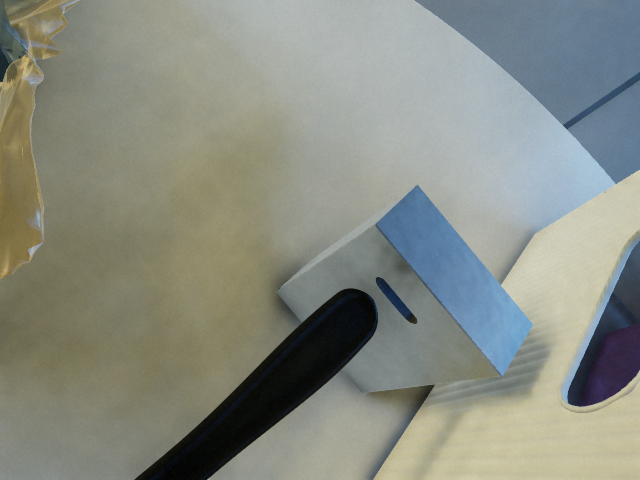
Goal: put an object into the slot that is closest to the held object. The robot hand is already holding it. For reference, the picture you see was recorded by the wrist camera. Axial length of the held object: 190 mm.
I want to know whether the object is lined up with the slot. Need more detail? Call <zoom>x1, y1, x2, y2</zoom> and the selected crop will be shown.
<zoom>150, 130, 470, 450</zoom>
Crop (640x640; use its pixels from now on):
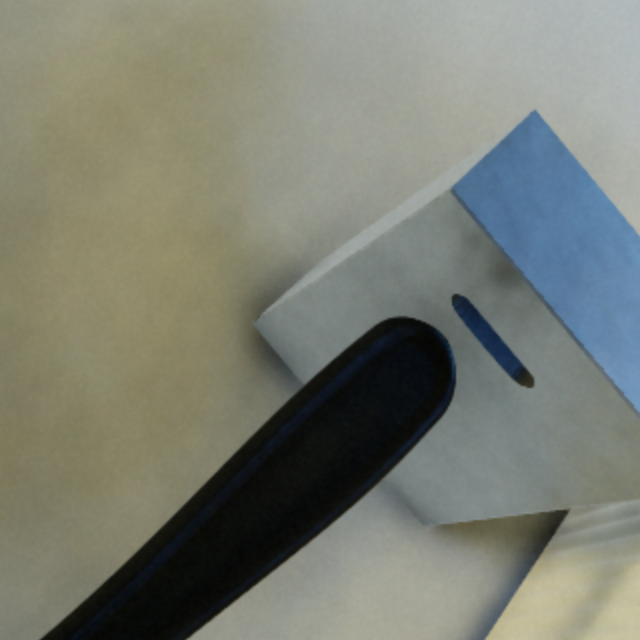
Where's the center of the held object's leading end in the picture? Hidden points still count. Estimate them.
(441, 338)
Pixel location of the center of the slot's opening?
(491, 341)
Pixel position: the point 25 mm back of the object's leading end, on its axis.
(345, 427)
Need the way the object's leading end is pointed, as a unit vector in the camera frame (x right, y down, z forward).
[0.68, -0.51, 0.52]
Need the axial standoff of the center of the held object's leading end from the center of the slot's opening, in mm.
7.1
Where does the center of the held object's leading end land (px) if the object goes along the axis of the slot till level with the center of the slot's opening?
(464, 314)
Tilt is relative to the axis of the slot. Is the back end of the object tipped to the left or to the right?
left
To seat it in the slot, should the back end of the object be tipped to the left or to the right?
right
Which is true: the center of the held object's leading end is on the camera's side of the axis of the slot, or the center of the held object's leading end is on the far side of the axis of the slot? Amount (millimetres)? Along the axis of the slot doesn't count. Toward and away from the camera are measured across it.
0.7 mm to the camera's side
